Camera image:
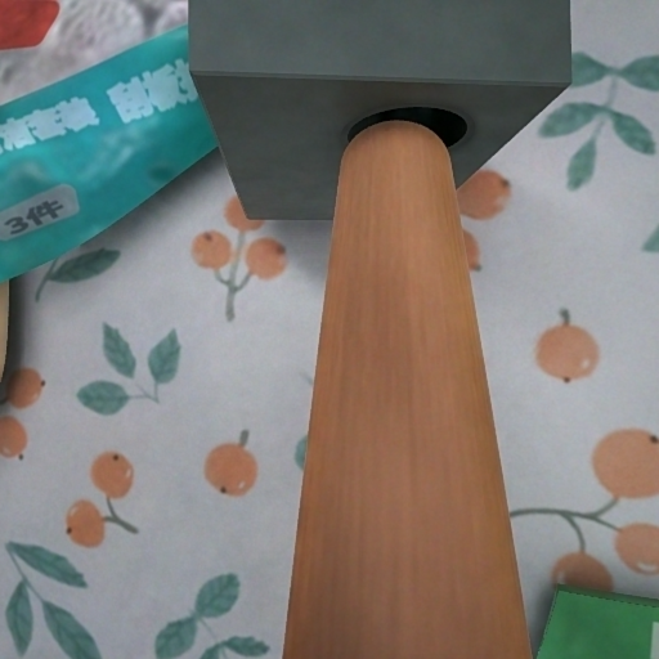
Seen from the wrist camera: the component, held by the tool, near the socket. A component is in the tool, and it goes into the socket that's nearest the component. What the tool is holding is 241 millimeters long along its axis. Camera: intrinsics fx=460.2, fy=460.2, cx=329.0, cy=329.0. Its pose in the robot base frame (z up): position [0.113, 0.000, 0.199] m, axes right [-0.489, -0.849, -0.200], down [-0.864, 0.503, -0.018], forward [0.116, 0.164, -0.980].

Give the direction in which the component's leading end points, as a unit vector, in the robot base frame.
[0.71, -0.36, -0.60]

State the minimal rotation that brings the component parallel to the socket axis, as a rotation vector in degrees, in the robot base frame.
[-18, -32, -2]

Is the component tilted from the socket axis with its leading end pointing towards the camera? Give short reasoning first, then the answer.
If it were straight, the component would be seen about 70° from end-on
It's seen about 33° from end-on
Its tail end leans 70 - 33 = 37° towards the camera, so its leading end points away from the camera
Answer: No

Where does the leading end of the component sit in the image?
(394, 169)

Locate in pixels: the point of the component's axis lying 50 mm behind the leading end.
(397, 331)

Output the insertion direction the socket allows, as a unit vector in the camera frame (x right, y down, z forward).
[-0.01, -1.00, 0.02]

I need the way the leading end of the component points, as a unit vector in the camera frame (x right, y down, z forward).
[0.08, -0.79, 0.61]

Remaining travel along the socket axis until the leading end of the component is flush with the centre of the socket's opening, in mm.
8.2 mm

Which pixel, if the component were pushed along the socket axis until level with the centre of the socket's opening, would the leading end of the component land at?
(394, 136)

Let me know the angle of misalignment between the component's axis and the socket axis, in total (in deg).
37°
